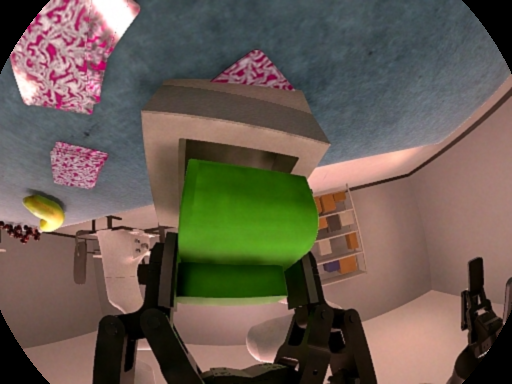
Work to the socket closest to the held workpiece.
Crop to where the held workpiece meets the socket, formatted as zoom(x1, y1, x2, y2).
zoom(120, 80, 390, 350)
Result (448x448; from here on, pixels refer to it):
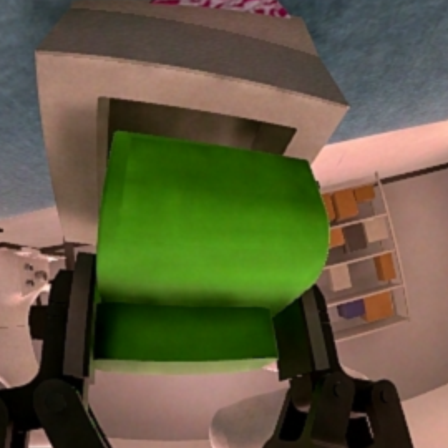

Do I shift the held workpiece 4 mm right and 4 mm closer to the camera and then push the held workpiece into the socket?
No. That move goes the wrong way. Shift the held workpiece 4 mm left and 4 mm closer to the camera. Then guide it straight in.

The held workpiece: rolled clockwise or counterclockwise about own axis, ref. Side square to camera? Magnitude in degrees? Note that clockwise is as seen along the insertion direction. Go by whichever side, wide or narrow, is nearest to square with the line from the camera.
15 deg clockwise

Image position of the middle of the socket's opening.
(182, 180)

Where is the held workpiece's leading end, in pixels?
(195, 208)

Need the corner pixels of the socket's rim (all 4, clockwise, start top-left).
(97, 95), (298, 128), (236, 232), (98, 219)

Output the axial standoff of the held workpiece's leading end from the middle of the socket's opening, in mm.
10

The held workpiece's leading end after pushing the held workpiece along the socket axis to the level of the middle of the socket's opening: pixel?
(194, 186)

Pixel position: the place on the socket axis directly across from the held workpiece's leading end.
(183, 202)

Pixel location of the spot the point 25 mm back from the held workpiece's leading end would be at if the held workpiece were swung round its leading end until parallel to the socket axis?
(198, 271)
